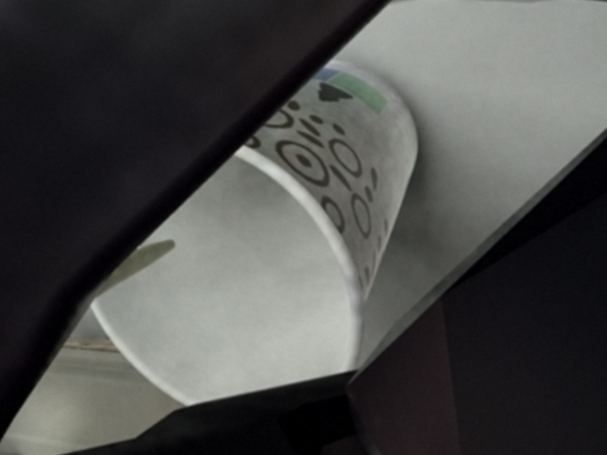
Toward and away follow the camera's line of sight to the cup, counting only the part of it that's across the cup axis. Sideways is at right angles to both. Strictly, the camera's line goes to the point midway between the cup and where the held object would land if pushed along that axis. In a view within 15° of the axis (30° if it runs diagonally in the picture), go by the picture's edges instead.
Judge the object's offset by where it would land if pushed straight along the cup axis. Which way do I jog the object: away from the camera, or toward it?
away
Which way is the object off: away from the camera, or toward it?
toward
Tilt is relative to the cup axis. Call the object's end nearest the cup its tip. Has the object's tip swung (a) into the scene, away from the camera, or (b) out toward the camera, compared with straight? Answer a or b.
a
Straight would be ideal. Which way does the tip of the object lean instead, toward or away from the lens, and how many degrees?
Away from the lens, 24°
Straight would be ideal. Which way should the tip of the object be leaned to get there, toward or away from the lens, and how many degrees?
Toward the lens, 24°
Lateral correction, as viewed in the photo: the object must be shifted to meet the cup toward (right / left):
Right
